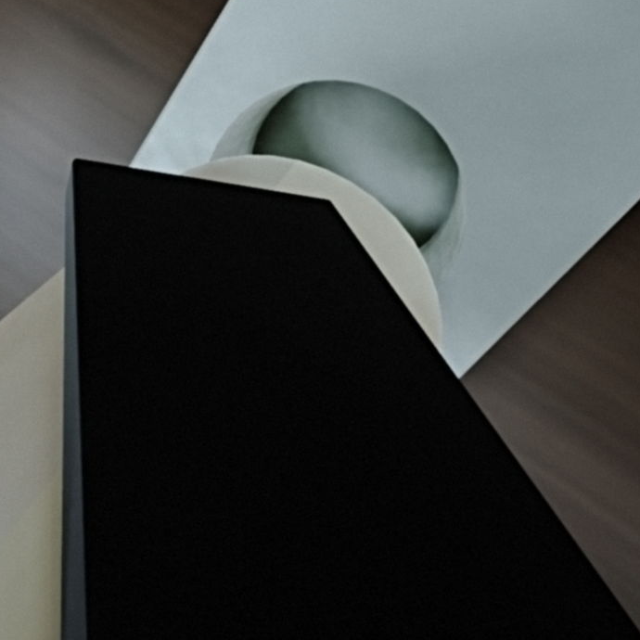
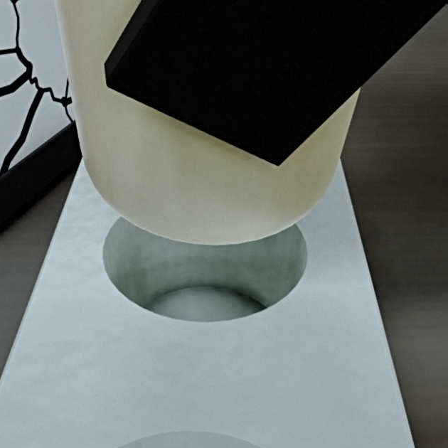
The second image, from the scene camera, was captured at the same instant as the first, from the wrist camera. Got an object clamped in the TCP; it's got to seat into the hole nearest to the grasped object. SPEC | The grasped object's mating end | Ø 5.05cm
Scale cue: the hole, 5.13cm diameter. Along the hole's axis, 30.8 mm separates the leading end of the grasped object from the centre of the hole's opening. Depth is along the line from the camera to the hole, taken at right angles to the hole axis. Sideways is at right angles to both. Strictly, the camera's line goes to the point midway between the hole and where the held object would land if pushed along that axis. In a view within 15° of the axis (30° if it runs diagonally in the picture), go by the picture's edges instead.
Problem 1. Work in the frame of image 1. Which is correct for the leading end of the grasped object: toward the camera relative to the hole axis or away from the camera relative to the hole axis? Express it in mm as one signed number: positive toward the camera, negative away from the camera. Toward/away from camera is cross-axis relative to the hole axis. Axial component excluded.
-7.7
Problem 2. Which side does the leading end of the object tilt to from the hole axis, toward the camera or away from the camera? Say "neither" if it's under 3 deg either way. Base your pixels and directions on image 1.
toward
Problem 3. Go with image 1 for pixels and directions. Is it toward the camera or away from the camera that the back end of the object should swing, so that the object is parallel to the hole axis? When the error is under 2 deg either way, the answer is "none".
toward
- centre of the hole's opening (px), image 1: [325, 211]
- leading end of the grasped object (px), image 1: [273, 299]
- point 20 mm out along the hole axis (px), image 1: [307, 240]
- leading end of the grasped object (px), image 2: [209, 155]
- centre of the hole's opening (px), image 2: [205, 245]
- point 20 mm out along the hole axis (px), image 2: [205, 179]
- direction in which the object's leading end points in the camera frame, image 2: [-0.05, 0.60, 0.80]
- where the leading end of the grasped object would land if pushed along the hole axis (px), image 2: [208, 266]
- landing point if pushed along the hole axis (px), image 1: [307, 243]
